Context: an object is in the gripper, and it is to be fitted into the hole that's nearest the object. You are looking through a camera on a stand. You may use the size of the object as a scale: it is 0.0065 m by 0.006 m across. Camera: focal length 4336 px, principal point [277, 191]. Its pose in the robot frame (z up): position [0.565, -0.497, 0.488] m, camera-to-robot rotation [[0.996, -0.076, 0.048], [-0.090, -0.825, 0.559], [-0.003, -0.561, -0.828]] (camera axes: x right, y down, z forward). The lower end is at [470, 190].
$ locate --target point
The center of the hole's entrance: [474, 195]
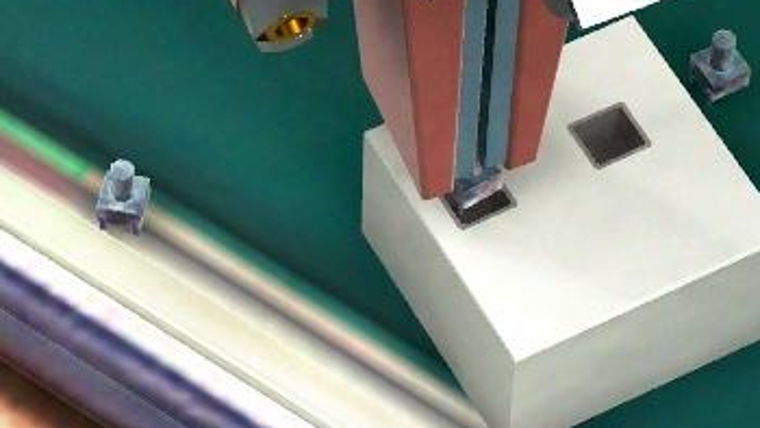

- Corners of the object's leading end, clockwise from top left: [437, 188], [479, 165], [502, 192], [461, 215]
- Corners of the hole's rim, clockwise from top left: [437, 187], [486, 165], [512, 203], [462, 225]
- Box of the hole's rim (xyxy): [437, 165, 512, 225]
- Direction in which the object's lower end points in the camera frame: [0.04, 0.59, 0.81]
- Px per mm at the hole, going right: 7.7
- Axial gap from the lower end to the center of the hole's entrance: 3.3 mm
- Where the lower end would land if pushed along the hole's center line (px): [469, 204]
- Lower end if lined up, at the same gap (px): [475, 181]
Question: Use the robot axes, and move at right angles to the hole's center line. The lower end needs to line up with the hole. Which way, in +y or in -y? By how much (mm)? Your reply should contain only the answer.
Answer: +y, 1.3 mm
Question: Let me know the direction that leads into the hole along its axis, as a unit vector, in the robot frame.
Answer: [0.00, 0.00, -1.00]
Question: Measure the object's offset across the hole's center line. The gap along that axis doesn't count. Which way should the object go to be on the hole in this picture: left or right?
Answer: right
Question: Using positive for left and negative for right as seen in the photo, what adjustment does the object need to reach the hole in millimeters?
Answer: -0.6 mm
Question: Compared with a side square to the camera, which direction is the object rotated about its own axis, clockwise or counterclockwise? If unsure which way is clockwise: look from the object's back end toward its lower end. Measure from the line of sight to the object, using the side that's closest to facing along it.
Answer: Counterclockwise
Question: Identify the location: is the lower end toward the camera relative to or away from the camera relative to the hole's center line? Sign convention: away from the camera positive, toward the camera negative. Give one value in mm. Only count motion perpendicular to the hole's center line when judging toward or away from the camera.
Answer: -1.5
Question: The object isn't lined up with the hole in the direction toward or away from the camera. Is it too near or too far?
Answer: Too near
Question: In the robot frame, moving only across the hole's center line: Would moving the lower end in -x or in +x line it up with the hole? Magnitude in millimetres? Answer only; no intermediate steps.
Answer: +x, 0.9 mm
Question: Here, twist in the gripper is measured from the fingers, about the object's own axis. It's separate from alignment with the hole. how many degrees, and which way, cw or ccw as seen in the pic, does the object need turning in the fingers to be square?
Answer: 11° cw
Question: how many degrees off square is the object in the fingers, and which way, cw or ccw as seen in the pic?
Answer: 11° ccw
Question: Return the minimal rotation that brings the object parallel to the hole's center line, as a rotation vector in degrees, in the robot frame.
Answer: [2, 2, 0]
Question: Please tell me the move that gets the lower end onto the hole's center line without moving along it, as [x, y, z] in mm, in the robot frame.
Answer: [0.9, 1.3, 0.0]
